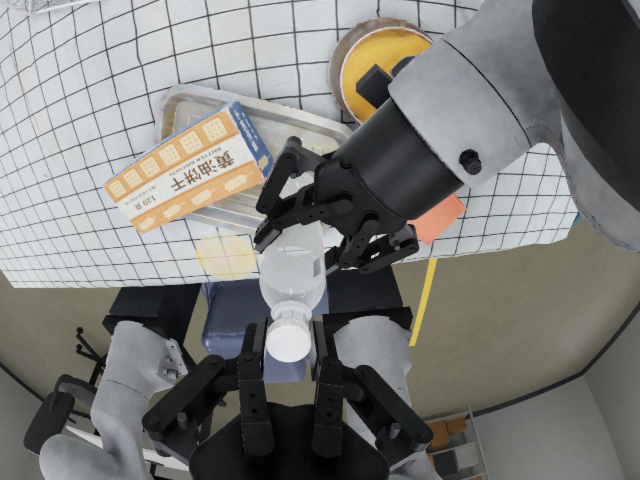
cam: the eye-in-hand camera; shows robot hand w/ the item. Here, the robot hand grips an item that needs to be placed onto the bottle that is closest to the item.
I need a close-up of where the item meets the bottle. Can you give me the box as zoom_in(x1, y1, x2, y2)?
zoom_in(240, 260, 340, 360)
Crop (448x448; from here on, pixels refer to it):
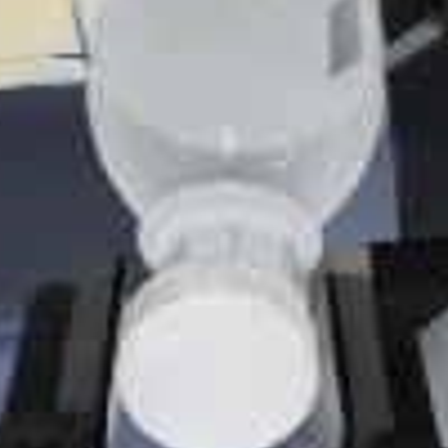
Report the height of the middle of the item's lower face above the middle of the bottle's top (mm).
11.9
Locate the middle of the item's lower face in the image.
(217, 338)
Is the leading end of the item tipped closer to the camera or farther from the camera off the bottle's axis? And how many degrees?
24 degrees farther
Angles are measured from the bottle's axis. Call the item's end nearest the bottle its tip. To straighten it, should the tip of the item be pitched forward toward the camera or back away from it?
The tip should be pitched forward toward the camera.
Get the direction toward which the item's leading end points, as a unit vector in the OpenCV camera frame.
[-0.09, -0.24, 0.97]
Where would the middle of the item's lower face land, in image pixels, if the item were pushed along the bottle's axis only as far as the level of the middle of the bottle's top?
(219, 277)
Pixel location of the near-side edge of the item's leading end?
(219, 255)
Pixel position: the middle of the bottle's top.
(233, 303)
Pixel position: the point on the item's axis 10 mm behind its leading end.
(217, 375)
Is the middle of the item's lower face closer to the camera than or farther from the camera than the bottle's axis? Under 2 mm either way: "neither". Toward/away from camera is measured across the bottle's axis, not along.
Closer
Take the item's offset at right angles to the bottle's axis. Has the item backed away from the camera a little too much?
No
